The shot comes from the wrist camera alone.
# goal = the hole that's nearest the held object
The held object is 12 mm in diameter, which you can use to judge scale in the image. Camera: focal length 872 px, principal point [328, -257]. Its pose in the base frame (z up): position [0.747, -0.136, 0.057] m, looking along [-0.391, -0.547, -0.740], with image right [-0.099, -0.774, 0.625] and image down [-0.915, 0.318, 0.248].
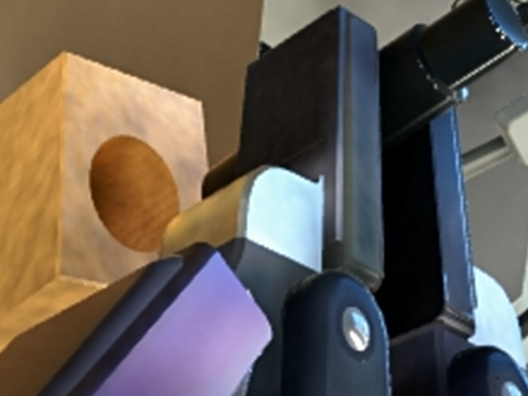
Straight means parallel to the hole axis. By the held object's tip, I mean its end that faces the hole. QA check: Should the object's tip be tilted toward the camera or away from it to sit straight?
The tip should be tilted 1.5° toward the camera.
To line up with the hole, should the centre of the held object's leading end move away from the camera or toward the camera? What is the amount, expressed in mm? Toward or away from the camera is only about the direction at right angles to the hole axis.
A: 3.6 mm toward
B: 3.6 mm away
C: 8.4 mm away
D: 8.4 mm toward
D
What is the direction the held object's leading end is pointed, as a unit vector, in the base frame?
[-0.62, 0.58, -0.52]
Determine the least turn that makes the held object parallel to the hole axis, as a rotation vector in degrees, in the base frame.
[1, 0, -1]
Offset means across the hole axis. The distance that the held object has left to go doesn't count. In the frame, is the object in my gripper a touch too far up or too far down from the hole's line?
down
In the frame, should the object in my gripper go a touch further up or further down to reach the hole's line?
up
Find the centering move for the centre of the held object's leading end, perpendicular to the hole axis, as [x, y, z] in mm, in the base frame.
[10.0, 6.8, -4.0]
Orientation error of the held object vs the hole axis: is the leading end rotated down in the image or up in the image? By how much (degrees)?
0.4° up
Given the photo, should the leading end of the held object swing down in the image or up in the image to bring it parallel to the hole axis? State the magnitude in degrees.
0.4° down
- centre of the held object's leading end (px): [228, 204]
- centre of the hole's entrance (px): [136, 191]
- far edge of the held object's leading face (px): [248, 189]
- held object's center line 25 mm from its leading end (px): [342, 127]
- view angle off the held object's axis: 50.4°
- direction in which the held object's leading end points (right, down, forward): [-0.72, 0.62, 0.31]
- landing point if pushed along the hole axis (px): [197, 226]
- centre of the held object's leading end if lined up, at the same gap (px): [167, 168]
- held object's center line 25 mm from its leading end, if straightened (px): [343, 125]
